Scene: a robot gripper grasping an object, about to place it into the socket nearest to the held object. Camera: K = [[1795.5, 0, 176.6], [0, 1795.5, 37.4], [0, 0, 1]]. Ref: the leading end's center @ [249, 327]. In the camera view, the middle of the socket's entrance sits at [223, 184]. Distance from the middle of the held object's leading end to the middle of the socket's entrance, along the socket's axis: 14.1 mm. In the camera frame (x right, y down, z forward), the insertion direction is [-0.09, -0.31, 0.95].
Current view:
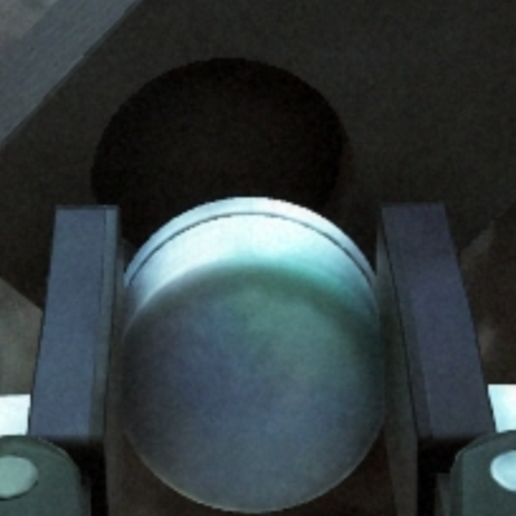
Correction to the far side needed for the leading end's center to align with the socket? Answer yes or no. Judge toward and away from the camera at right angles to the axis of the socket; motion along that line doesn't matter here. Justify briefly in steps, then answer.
Leading end at [249, 327], socket at [223, 184]
Gap along the axis ≈ 14.1 mm
Pushed straight in, it lands at [233, 269]
Its miss has a component of 84.7 px to the far side
Scale that way ≈ 8.11 px/mm
Offset = 84.7 / 8.11 = 10.4 mm
=> No

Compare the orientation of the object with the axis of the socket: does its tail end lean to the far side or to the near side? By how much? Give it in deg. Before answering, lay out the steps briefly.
If it were straight, the object would be seen about 28° from end-on
It's seen about 22° from end-on
Its tail end leans 28 - 22 = 6° to the near side, so its leading end points to the far side
=> 6° to the near side

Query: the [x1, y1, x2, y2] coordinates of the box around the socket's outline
[91, 58, 355, 303]

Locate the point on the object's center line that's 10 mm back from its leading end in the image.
[253, 364]

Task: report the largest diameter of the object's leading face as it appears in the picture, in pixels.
273

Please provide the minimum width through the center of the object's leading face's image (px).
255

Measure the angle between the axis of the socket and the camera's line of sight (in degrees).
24

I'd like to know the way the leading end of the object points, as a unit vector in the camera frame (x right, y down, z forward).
[0.00, -0.21, 0.98]

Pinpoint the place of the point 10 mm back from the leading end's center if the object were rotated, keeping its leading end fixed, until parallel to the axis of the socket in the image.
[262, 373]

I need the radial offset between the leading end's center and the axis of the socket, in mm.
10.6
